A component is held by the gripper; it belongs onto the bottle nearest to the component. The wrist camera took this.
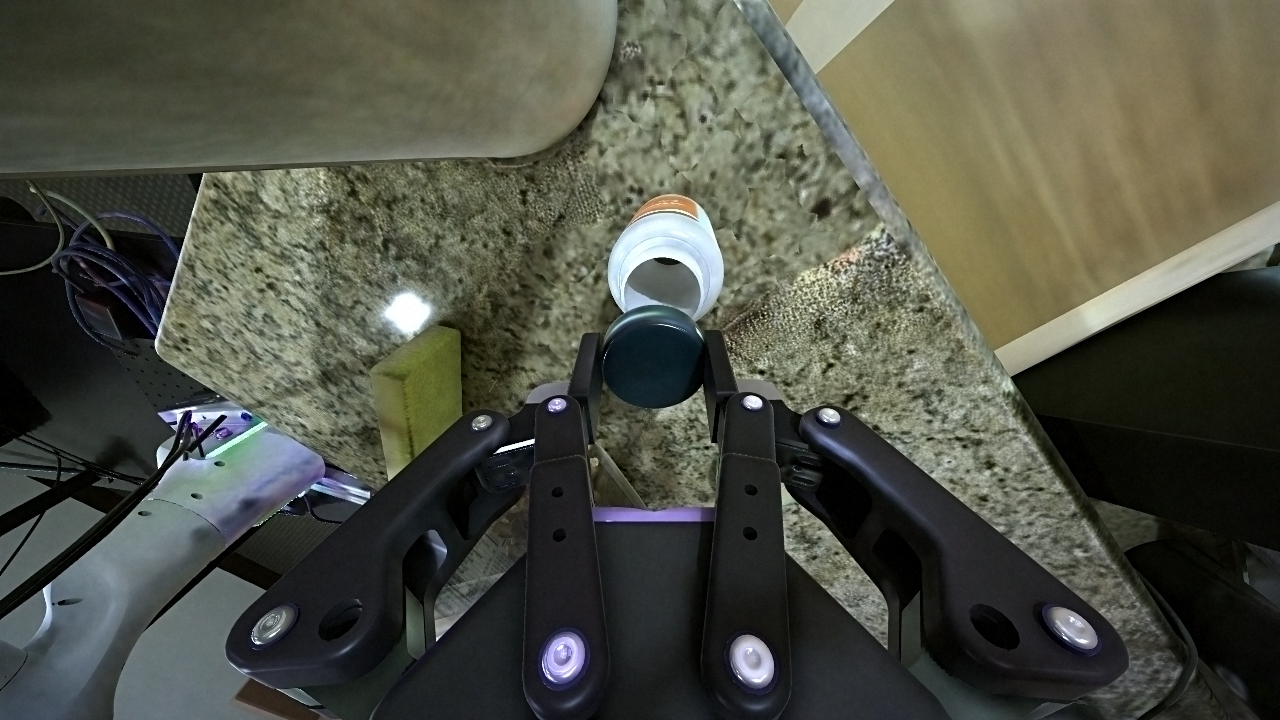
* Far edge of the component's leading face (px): (647, 389)
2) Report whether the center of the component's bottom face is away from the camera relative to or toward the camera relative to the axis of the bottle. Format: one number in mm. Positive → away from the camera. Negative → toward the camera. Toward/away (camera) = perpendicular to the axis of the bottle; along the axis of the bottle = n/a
21
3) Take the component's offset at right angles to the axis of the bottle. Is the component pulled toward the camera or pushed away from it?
pushed
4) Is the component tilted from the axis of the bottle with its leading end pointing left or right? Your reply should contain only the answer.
Left
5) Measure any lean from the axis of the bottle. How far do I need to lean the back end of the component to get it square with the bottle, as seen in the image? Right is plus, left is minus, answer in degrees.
-7°
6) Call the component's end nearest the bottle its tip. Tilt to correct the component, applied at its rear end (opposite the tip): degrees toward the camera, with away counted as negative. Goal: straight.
4°
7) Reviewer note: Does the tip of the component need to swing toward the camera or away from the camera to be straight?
The tip needs to swing 4° away from the camera.
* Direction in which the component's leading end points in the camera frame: [-0.01, -0.56, 0.83]
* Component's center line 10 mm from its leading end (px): (654, 364)
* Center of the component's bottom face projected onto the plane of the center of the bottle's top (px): (654, 344)
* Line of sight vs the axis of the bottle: 20 deg
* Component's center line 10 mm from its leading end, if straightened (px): (651, 362)
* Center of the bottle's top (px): (661, 295)
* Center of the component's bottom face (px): (653, 350)
